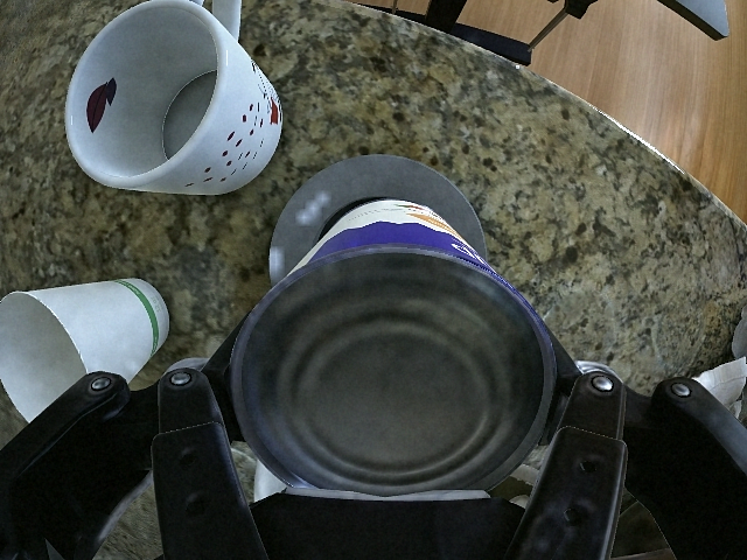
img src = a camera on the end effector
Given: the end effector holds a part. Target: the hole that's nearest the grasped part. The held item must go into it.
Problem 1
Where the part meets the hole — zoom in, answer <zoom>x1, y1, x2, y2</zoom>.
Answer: <zoom>230, 140, 590, 500</zoom>
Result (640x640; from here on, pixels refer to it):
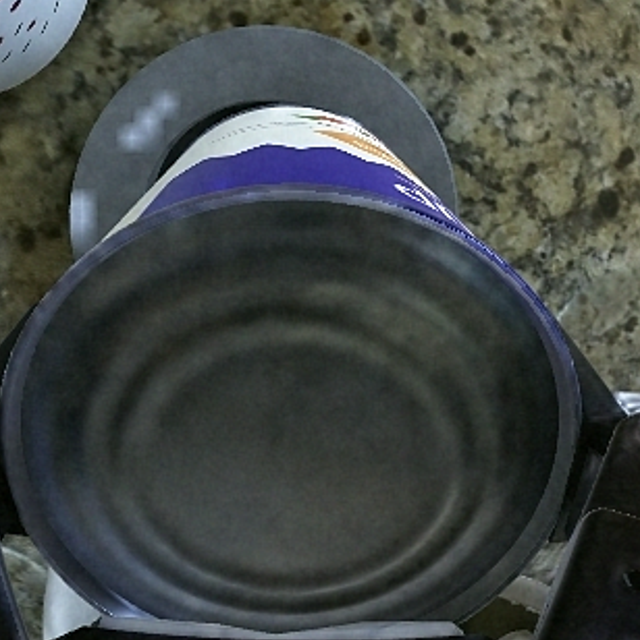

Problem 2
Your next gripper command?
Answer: Swing the part's back end 4 degrees right and 6 degrees toward the top of the picture, pivoting on its leading end. Shift the part 5 mm left. Then slide it straight in.

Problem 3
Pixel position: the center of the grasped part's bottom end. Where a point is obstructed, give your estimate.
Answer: (288, 238)

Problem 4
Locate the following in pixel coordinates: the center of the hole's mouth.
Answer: (266, 225)

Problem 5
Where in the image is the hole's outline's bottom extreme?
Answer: (265, 345)

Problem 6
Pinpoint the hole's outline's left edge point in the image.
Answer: (140, 226)

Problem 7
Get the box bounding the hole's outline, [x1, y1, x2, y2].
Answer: [141, 99, 390, 345]

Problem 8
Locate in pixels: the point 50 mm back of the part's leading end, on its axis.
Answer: (288, 305)

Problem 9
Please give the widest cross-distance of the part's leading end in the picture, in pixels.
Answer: 267 px

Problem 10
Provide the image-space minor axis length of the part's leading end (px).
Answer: 255 px

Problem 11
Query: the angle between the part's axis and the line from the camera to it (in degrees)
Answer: 16 degrees

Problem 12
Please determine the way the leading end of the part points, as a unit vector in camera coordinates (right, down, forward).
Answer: [0.04, -0.29, 0.96]

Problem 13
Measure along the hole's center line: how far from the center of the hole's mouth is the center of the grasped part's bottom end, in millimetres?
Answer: Can't tell exactly when looking along the axis: roughly 21 to 43 mm. A side view would settle it.

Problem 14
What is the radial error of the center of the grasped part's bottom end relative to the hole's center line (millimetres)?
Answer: 5 mm
